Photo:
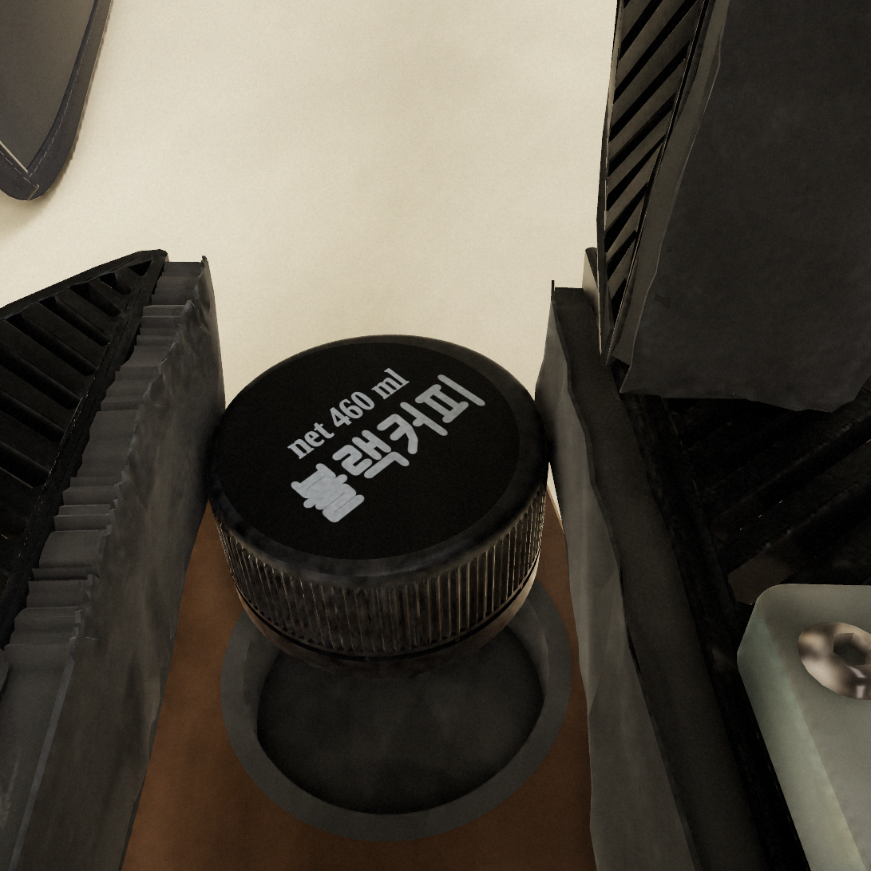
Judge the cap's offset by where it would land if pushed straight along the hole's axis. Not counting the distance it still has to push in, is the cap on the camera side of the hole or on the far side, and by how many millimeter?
On the far side, 7.7 mm.
